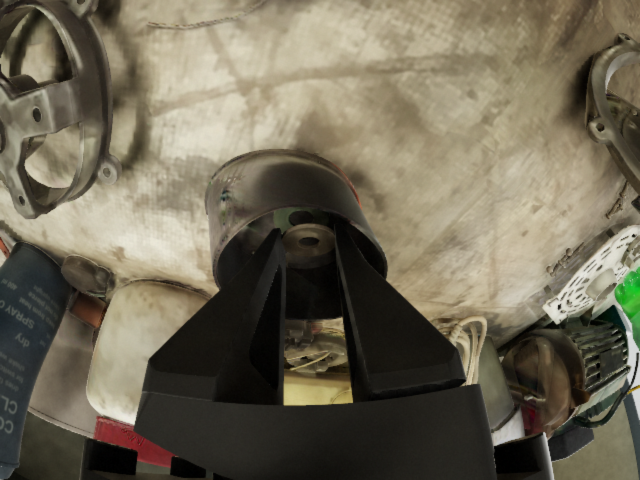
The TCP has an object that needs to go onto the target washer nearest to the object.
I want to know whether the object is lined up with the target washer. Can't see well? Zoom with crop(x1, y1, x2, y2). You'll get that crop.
crop(240, 170, 390, 320)
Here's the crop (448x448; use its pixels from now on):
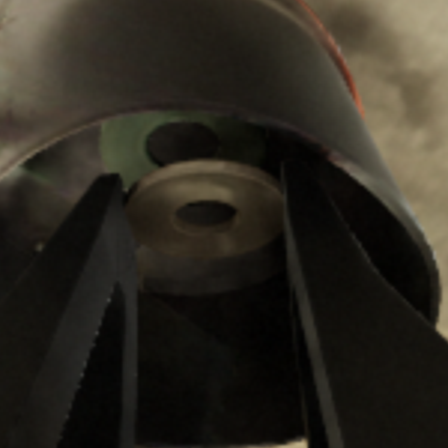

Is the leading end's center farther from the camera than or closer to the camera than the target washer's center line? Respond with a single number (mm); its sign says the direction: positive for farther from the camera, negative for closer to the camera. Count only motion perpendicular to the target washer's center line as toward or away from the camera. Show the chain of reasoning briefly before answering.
Leading end at x=206, y=206, target washer at x=184, y=148
Gap along the axis ≈ 14.9 mm
Pushed straight on, it lands at x=205, y=136
Its miss has a component of 12.0 px closer to the camera
Scale that way ≈ 4.79 px/mm
Offset = 12.0 / 4.79 = 2.5 mm
=> -2.5

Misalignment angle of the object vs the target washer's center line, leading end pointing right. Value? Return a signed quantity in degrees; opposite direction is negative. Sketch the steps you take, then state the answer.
Leading end at x=206, y=206
10 mm back along its center line: x=207, y=269
If it were straight, that would be at x=206, y=261
The difference has a component of 1.0 px right
At about 7.45 px/mm, that's 1.0 / 7.45 = 0.1 mm
Its back end leans asin(0.1 / 10) = 1° that way, so its leading end points left
=> -1

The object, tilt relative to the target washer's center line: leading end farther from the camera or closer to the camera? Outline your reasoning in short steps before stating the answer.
If it were straight, the object would be seen about 47° from end-on
It's seen about 58° from end-on
Its back end leans 58 - 47 = 11° farther from the camera, so its leading end points closer to the camera
=> Closer
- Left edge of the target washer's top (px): x=99, y=149
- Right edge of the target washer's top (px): x=269, y=148
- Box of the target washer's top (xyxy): [99, 81, 268, 206]
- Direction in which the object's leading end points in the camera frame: [-0.04, -0.85, 0.53]
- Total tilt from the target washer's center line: 11°
